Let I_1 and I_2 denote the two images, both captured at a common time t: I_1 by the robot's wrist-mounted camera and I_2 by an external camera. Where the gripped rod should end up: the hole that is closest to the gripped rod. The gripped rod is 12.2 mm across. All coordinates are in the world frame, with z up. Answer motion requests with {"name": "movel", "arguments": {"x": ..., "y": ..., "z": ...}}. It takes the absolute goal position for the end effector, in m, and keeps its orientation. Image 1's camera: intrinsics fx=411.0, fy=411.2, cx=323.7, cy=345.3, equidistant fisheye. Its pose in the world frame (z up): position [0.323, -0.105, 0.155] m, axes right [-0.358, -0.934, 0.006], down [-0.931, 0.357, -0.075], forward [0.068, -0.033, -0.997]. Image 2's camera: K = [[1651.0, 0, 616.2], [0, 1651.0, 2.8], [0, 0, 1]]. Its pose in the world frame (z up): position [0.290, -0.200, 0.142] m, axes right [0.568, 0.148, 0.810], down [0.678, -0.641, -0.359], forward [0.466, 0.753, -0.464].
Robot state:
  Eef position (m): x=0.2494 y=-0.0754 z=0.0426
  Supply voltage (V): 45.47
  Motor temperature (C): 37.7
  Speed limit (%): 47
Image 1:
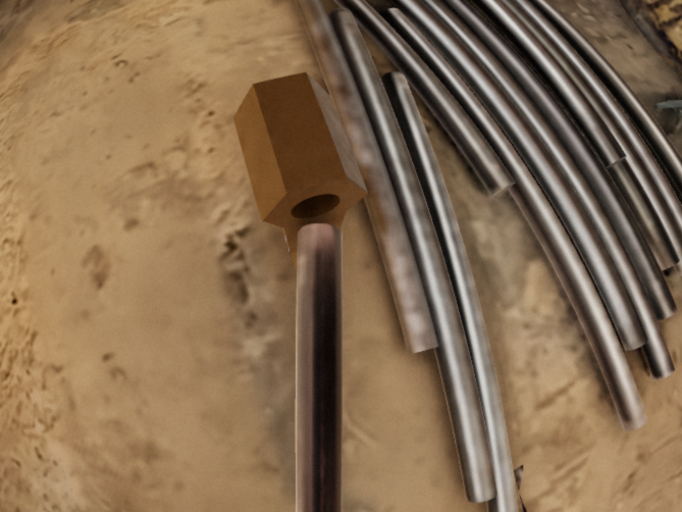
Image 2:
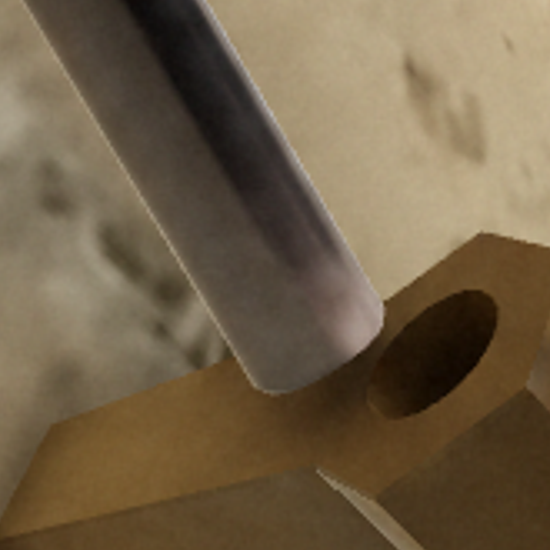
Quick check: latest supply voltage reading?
45.47 V

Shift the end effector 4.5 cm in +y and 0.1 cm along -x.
{"name": "movel", "arguments": {"x": 0.2484, "y": -0.0304, "z": 0.0426}}

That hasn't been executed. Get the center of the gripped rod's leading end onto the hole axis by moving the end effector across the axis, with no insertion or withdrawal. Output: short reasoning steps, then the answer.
Now at x=0.2494 y=-0.0754 z=0.0426
Move by x=0.0000 y=0.0000 z=0.0091
x: 0.2494 + 0.0000 = 0.2494
y: -0.0754 + 0.0000 = -0.0754
z: 0.0426 + 0.0091 = 0.0517
Final answer: {"name": "movel", "arguments": {"x": 0.2494, "y": -0.0754, "z": 0.0517}}
